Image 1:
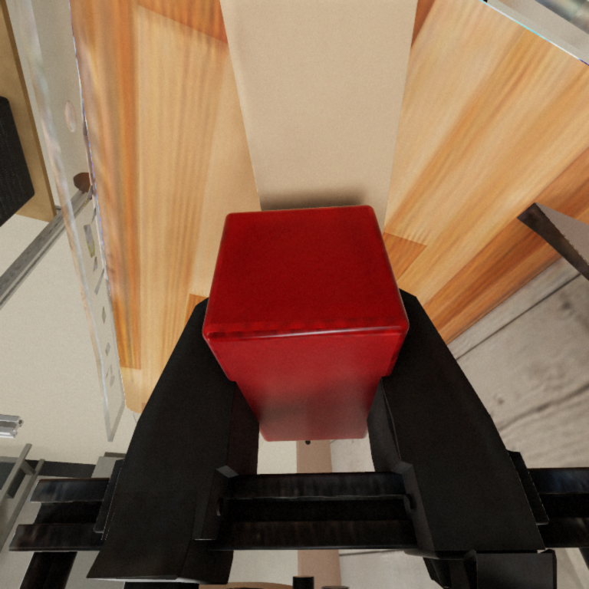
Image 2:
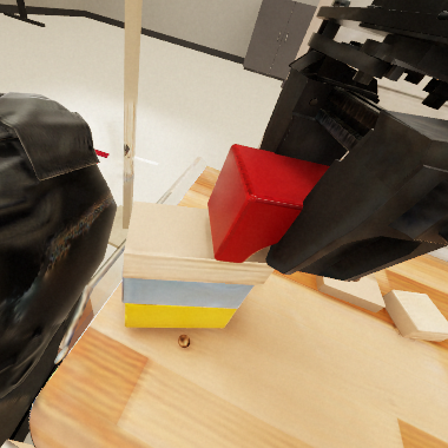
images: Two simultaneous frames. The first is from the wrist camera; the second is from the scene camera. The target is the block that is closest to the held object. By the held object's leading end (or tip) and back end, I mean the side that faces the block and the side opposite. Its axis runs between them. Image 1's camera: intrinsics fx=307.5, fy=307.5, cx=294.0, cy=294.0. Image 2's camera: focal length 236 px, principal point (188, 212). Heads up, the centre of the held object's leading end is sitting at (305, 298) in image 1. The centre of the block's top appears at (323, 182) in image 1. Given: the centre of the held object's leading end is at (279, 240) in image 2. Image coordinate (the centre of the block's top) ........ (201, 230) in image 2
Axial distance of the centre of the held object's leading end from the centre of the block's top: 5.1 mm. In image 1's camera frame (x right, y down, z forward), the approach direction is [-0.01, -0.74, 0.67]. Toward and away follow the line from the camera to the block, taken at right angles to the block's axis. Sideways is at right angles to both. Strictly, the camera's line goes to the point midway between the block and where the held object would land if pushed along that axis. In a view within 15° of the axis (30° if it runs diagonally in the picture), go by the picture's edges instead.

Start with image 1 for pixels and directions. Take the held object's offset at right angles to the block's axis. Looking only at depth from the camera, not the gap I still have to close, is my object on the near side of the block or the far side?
It's on the far side.

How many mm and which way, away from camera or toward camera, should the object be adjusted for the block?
31 mm toward the camera.

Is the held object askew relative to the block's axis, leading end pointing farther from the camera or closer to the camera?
Closer

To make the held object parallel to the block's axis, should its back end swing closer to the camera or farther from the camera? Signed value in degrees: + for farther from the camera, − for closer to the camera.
-3

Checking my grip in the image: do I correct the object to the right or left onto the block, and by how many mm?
Right, 6 mm

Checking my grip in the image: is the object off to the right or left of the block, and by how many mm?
Left, 6 mm

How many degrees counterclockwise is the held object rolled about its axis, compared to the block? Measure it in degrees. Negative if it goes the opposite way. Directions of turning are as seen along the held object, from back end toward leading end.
-1

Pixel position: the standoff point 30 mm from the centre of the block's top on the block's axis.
(337, 283)

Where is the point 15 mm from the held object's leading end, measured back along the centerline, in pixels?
(307, 346)

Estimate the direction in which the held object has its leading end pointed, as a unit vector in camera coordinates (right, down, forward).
[-0.01, -0.78, 0.63]

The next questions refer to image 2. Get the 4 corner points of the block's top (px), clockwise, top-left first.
(133, 200), (259, 214), (279, 265), (123, 253)

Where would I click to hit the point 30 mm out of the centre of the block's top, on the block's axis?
(222, 170)

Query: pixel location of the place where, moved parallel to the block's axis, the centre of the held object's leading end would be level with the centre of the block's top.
(274, 247)

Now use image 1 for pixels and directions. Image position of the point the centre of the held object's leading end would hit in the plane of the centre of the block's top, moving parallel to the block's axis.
(305, 285)

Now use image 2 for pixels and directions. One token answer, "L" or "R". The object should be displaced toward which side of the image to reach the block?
L

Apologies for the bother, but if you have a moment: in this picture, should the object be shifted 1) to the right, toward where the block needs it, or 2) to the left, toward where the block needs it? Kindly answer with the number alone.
2
